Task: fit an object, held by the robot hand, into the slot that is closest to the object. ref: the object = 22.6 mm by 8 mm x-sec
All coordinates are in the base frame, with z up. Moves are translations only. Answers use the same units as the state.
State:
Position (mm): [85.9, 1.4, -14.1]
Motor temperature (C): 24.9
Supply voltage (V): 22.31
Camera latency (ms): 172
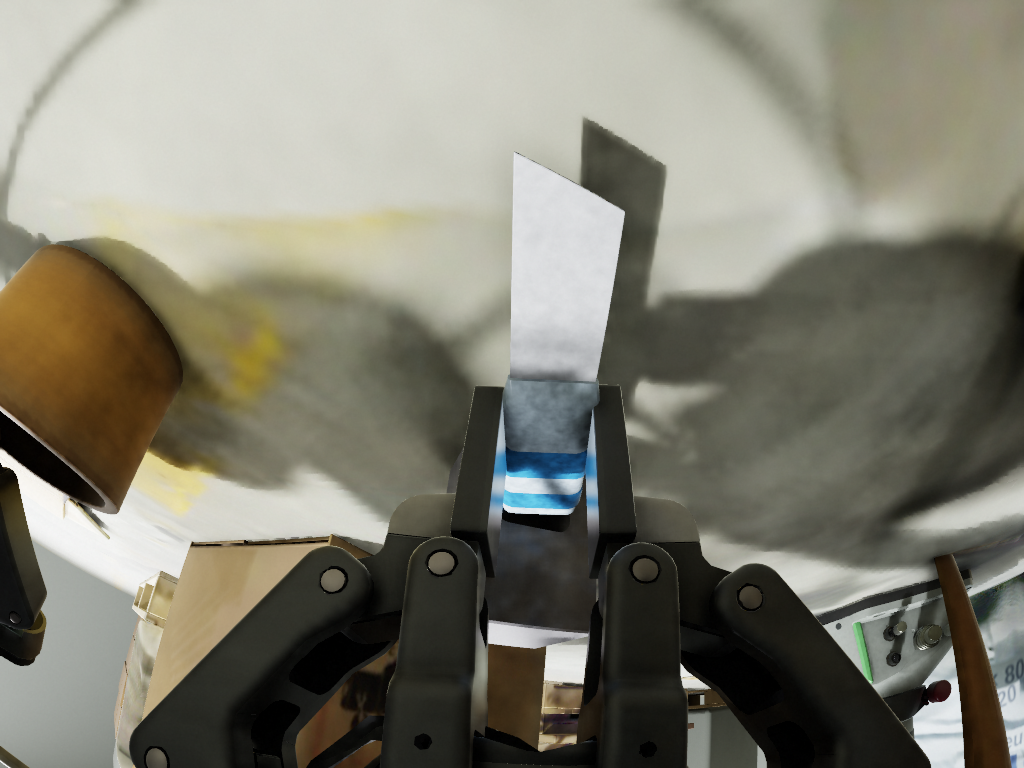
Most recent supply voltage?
22.31 V
